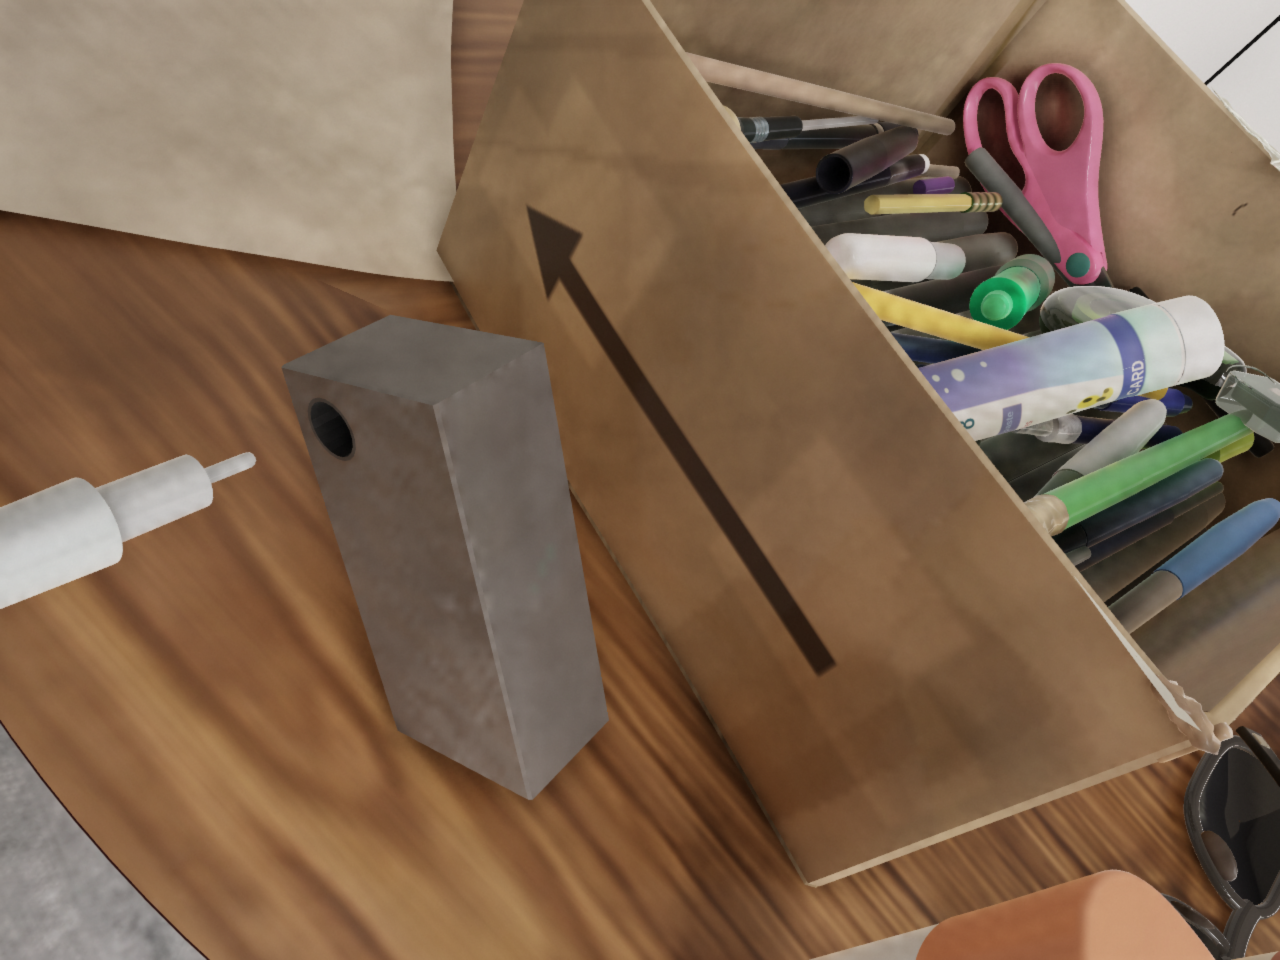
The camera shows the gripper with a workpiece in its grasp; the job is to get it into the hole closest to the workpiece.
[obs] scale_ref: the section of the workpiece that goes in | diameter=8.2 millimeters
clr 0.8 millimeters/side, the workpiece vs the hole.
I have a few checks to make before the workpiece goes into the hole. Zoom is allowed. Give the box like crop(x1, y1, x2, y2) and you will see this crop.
crop(20, 250, 440, 670)
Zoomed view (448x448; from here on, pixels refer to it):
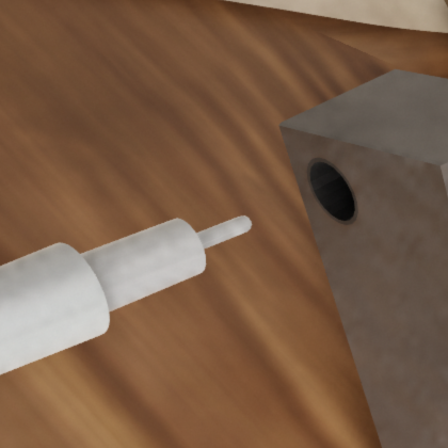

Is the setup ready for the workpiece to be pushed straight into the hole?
No. Swing the workpiece's rear end 6° down in the image and 4° away from the camera, pivoting on its leading end. Shift the workpiece 1.9 mm down in the image and 3.2 mm toward the camera. Then guide it straight in.

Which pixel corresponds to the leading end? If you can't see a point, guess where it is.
(249, 221)

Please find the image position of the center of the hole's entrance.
(332, 191)

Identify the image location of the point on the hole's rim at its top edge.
(314, 162)

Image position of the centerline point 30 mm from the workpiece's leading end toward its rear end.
(42, 303)

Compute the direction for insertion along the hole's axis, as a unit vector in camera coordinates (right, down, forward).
[0.58, -0.46, 0.67]

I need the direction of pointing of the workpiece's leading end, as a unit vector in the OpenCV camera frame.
[0.58, -0.36, 0.73]

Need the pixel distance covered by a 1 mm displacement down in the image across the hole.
6.7

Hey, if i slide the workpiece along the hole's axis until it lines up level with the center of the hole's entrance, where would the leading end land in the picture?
(316, 185)
